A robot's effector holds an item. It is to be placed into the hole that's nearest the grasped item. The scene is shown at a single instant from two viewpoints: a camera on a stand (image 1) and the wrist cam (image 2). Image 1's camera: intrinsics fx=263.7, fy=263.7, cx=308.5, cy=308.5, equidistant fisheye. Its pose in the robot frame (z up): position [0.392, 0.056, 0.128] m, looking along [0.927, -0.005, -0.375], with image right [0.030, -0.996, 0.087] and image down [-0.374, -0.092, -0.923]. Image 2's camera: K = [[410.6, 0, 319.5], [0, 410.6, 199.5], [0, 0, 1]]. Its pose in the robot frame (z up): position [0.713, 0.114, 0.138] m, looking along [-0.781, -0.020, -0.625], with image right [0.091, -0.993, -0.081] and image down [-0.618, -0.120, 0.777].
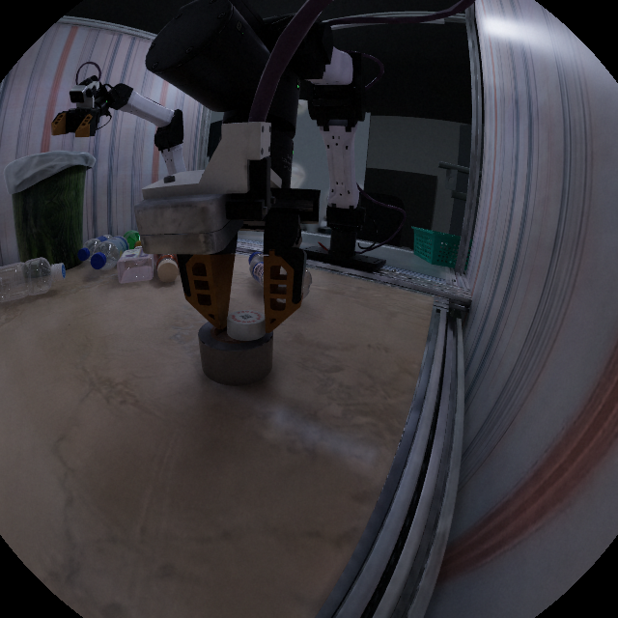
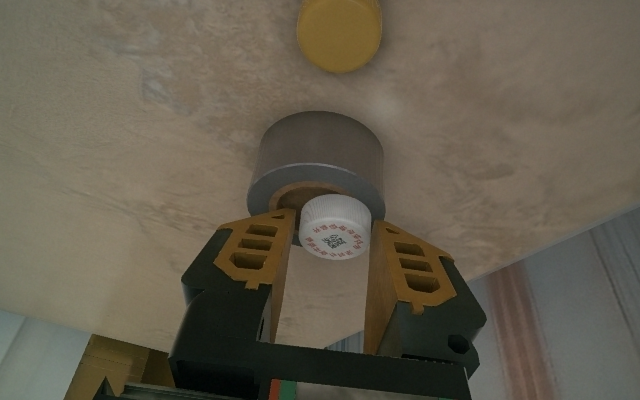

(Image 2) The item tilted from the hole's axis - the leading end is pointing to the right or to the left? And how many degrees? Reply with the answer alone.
right, 0.5 degrees
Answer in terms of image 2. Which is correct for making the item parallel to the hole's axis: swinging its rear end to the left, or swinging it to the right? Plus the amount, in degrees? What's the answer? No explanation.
right, 0.5 degrees
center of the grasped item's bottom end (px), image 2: (336,217)
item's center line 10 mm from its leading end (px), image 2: (334,235)
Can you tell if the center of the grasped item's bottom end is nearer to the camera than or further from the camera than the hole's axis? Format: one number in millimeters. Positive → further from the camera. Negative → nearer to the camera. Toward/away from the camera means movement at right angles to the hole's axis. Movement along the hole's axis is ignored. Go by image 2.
1.3
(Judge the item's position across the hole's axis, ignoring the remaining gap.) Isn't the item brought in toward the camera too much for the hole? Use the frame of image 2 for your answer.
No
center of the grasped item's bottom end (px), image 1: (246,331)
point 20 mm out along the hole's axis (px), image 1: (234,307)
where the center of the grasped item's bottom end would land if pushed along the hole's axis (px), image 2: (336,216)
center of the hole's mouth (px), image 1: (235,330)
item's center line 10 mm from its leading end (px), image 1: (246,320)
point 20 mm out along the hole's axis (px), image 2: (310,251)
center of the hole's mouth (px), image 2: (315,212)
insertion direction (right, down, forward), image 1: [-0.09, 0.92, 0.38]
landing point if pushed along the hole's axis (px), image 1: (246,332)
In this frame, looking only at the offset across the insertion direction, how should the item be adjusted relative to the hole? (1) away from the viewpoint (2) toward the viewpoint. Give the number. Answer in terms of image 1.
1
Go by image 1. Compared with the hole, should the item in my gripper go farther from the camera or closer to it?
It should go farther from the camera.
